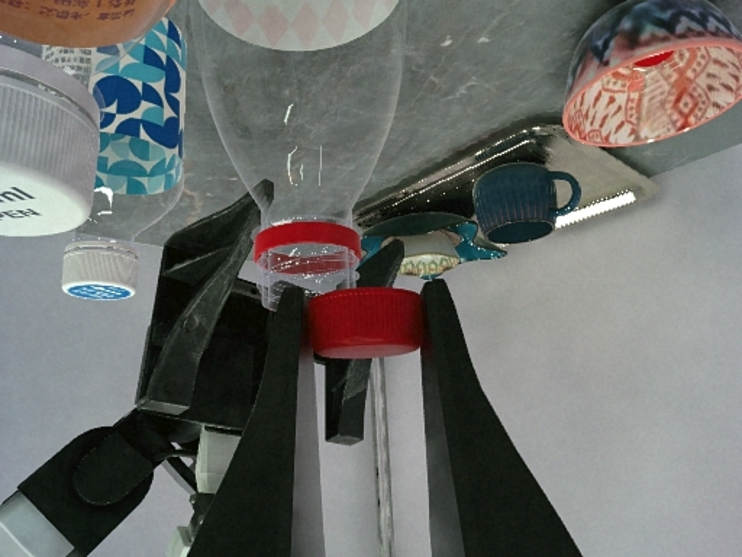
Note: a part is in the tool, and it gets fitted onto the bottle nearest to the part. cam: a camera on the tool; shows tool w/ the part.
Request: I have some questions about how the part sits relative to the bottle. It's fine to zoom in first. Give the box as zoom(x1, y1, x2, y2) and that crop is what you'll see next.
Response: zoom(200, 180, 520, 500)
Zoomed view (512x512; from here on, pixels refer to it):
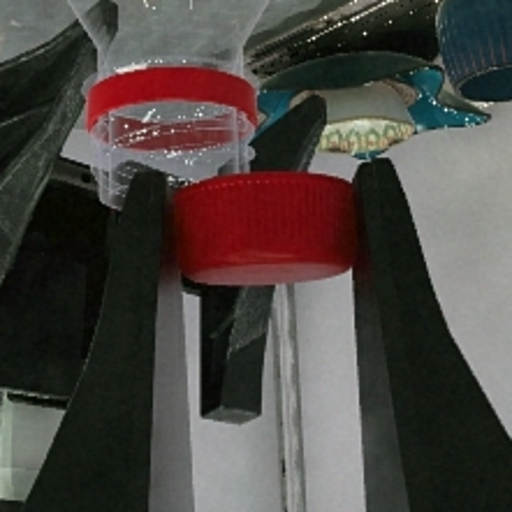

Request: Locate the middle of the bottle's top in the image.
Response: (175, 197)

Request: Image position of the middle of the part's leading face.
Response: (264, 194)

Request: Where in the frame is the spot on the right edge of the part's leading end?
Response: (354, 191)

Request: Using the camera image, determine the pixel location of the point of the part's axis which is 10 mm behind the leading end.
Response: (267, 257)

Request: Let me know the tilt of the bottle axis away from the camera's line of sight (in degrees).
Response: 76.5

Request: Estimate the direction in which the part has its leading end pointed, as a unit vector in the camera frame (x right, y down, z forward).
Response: [-0.05, -0.96, 0.27]

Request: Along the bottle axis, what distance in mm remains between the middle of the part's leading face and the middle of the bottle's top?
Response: 1.1 mm

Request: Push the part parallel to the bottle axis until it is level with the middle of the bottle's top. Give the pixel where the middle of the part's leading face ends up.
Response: (264, 187)

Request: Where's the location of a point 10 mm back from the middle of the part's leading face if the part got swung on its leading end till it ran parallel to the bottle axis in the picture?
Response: (268, 257)

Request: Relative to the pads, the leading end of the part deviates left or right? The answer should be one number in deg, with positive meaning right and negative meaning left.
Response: -0.2

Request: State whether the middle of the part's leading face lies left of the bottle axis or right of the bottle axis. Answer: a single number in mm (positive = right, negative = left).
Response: 14.2

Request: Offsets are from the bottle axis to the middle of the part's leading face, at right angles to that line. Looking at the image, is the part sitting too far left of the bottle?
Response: No

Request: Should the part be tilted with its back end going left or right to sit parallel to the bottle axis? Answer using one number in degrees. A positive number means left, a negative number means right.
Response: -0.6

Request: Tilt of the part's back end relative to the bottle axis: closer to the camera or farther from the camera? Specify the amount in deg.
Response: 0.2° farther
